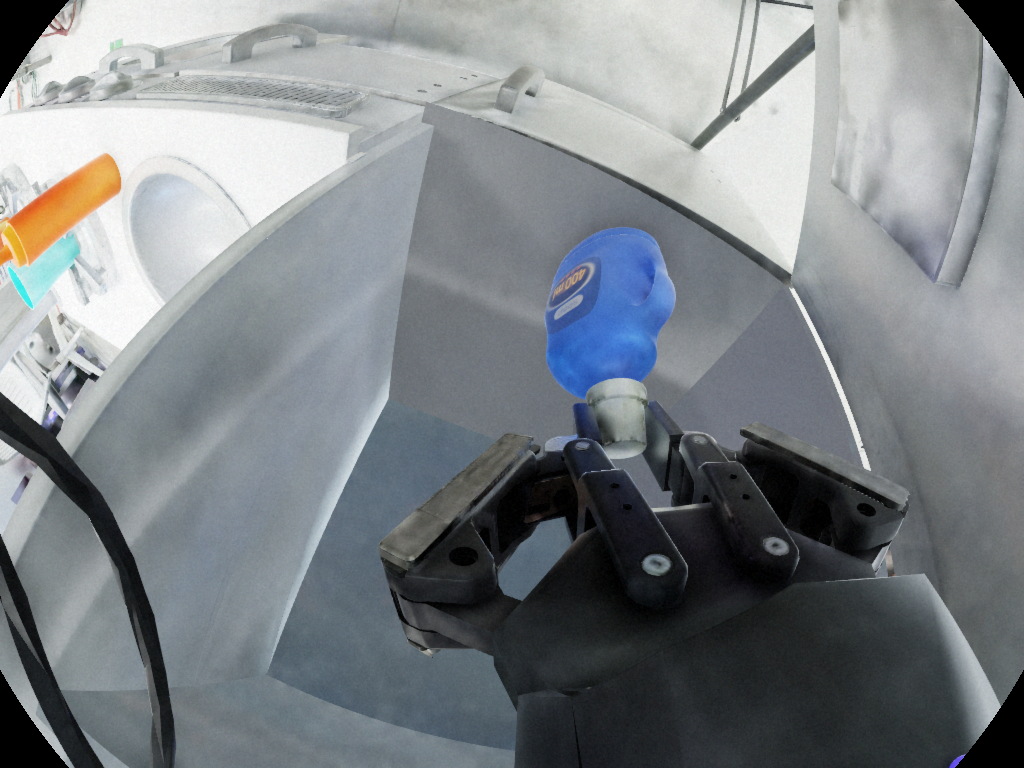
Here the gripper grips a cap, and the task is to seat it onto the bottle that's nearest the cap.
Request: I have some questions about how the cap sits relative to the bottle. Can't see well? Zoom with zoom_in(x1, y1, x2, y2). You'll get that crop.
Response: zoom_in(560, 310, 700, 450)
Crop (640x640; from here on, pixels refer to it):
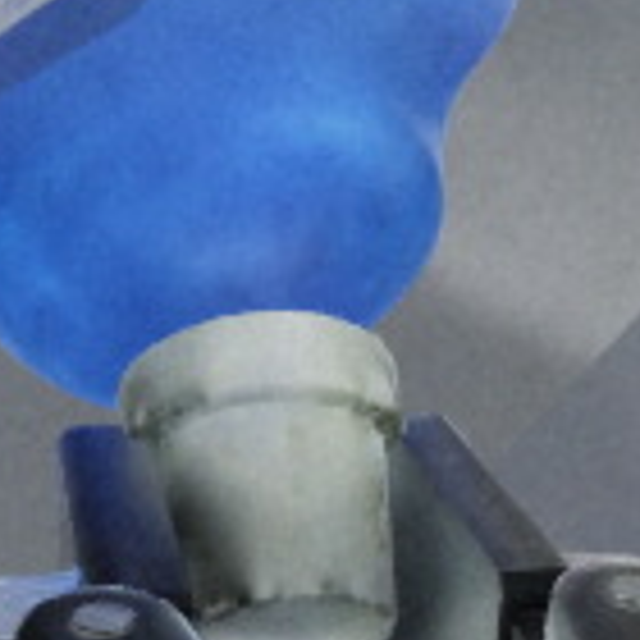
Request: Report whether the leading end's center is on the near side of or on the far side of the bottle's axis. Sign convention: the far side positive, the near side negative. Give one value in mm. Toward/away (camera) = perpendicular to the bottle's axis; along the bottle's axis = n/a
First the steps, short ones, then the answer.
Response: Leading end at (255, 385), bottle at (197, 351)
Gap along the axis ≈ 7.6 mm
Pushed straight on, it lands at (258, 324)
Its miss has a component of 30.0 px to the near side
Scale that way ≈ 7.39 px/mm
Offset = 30.0 / 7.39 = 4.1 mm
Answer: -4.1
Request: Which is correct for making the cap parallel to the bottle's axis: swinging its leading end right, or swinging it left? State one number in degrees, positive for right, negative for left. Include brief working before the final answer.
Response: Leading end at (255, 385)
20 mm back along its center line: (278, 588)
If it were straight, that would be at (246, 564)
The difference has a component of 34.7 px right
At about 11.8 px/mm, that's 34.7 / 11.8 = 2.9 mm
Its back end leans asin(2.9 / 20) = 8° that way, so its leading end points left
Answer: +8
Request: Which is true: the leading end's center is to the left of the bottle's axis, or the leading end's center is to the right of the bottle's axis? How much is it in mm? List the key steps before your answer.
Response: Leading end at (255, 385), bottle at (197, 351)
Gap along the axis ≈ 7.6 mm
Pushed straight on, it lands at (258, 324)
Its miss has a component of 59.7 px right
Scale that way ≈ 10.6 px/mm
Offset = 59.7 / 10.6 = 5.6 mm
Answer: Right, 5.6 mm
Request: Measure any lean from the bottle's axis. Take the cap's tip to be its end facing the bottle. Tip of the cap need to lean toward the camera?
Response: No
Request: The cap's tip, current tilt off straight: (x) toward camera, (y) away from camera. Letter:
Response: x
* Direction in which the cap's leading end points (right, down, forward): [0.03, -0.85, 0.53]
